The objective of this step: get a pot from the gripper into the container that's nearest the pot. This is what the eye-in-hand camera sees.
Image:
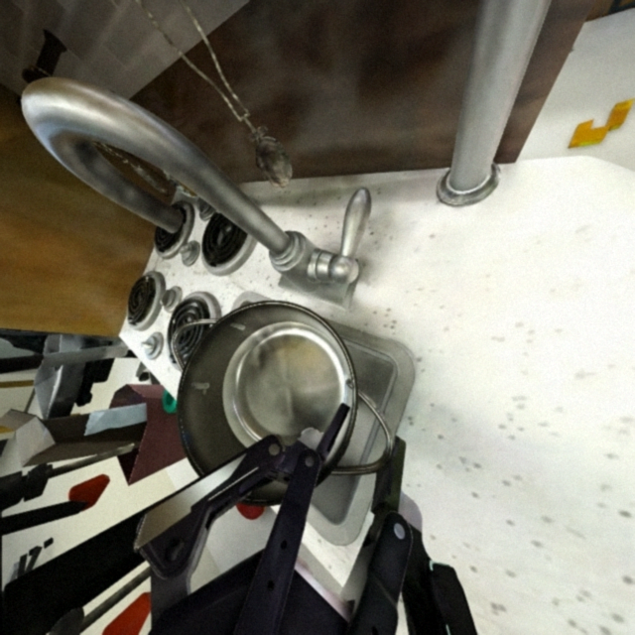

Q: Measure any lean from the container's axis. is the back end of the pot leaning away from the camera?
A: no
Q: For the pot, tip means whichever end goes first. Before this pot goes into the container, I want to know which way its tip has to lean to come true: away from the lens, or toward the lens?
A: Toward the lens
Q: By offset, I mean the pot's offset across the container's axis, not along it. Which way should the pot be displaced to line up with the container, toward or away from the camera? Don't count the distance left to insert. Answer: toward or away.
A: away
